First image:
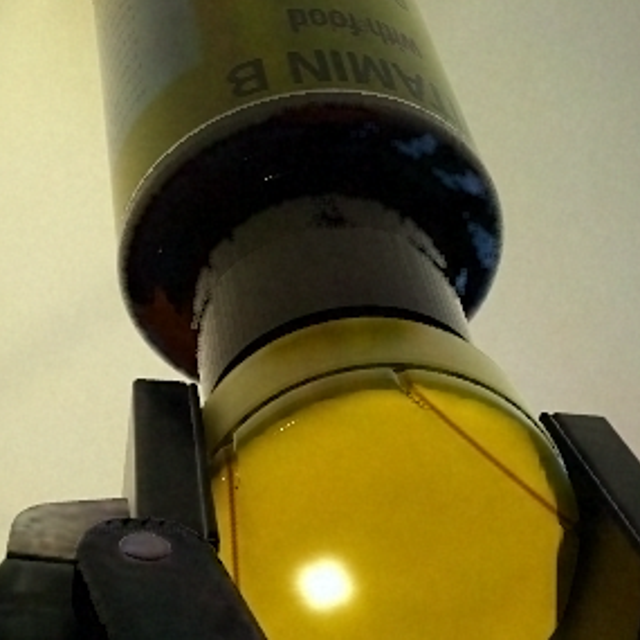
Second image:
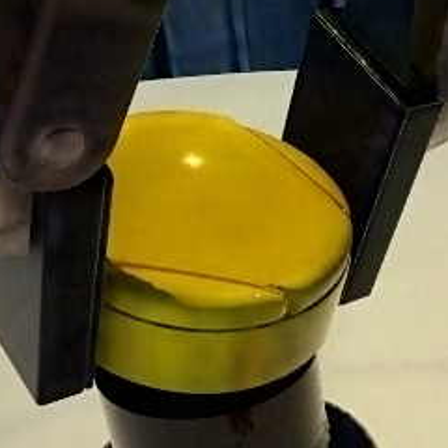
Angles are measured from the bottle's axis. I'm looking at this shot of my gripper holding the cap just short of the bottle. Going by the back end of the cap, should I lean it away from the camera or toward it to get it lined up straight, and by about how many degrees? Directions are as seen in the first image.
Away from the camera, 18°
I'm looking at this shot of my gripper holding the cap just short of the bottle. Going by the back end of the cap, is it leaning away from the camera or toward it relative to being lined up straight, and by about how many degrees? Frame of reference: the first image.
Toward the camera, 18°
